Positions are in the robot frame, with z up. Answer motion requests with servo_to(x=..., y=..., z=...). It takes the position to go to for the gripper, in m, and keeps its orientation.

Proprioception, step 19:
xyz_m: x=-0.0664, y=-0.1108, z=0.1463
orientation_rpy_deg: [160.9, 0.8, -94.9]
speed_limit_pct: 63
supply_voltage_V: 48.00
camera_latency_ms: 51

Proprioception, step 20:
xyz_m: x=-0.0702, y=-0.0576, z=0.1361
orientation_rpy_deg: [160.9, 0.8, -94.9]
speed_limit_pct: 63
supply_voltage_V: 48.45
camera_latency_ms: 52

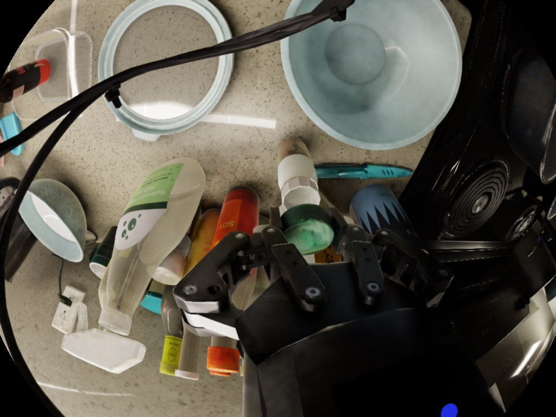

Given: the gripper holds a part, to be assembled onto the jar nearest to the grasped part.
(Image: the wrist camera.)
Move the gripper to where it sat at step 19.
servo_to(x=-0.0664, y=-0.1108, z=0.1463)
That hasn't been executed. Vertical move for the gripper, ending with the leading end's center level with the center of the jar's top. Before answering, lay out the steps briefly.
Now at x=-0.0702, y=-0.0576, z=0.1361
Move by x=0.0000, y=0.0000, z=-0.0342
x: -0.0702 + 0.0000 = -0.0702
y: -0.0576 + 0.0000 = -0.0576
z: 0.1361 - 0.0342 = 0.1019
Answer: servo_to(x=-0.0702, y=-0.0576, z=0.1019)
